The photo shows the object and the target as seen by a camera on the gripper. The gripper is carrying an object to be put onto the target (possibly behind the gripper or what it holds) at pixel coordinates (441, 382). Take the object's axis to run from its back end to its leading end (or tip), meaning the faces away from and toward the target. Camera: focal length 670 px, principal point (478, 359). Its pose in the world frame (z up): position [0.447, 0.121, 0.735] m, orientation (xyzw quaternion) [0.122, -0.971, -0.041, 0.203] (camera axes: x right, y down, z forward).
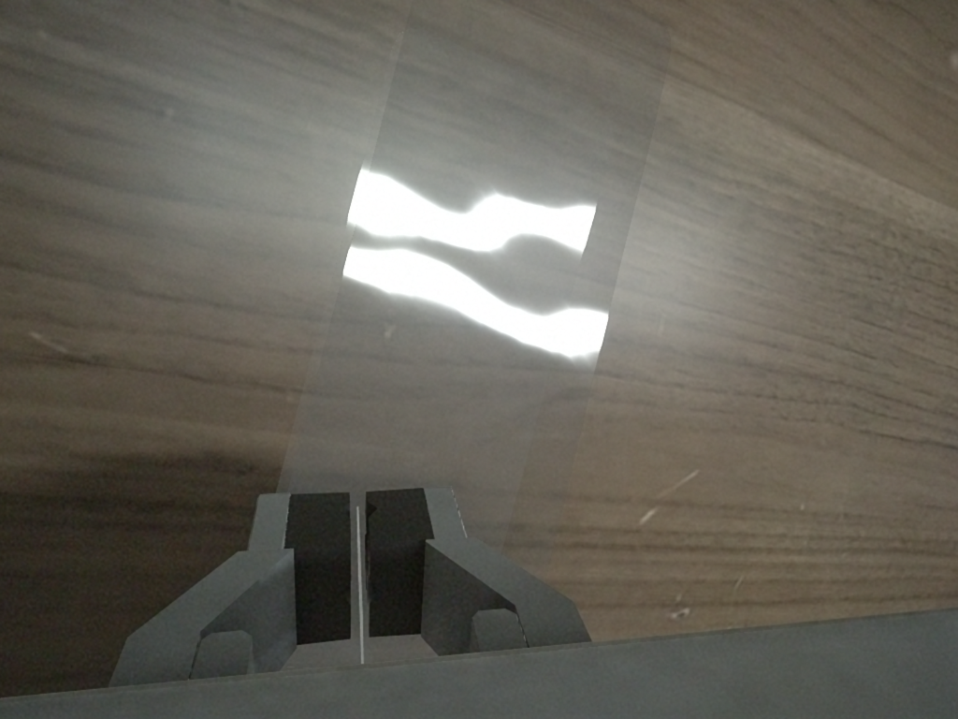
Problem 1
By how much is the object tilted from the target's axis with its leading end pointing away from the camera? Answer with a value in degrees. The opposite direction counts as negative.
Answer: 1
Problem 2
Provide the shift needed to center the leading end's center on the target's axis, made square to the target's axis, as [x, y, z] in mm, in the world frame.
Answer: [-3.4, 18.2, 0.0]
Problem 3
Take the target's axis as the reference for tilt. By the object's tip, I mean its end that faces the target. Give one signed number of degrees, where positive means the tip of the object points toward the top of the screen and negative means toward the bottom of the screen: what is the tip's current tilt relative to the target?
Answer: -4
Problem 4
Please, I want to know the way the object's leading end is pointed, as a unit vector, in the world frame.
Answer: [-0.02, 0.07, -1.00]
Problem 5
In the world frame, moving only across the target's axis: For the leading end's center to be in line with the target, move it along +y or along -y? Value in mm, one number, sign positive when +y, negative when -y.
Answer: 18
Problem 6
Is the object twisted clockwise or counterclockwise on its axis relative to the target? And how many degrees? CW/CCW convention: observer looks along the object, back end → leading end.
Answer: 1 deg clockwise
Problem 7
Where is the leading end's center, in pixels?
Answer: (482, 311)
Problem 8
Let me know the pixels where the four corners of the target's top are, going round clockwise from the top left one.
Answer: (396, 15), (629, 121), (478, 687), (226, 681)
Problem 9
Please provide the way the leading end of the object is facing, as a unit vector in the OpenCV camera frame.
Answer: [-0.39, -0.05, 0.92]
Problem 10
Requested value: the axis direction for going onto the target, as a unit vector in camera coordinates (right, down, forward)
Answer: [-0.38, -0.13, 0.91]
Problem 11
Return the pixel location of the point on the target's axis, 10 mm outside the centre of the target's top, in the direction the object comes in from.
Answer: (456, 389)
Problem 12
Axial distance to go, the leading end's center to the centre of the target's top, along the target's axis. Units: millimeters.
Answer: 21 mm
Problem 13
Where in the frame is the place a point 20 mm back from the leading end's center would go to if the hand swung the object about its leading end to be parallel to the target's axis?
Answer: (524, 318)
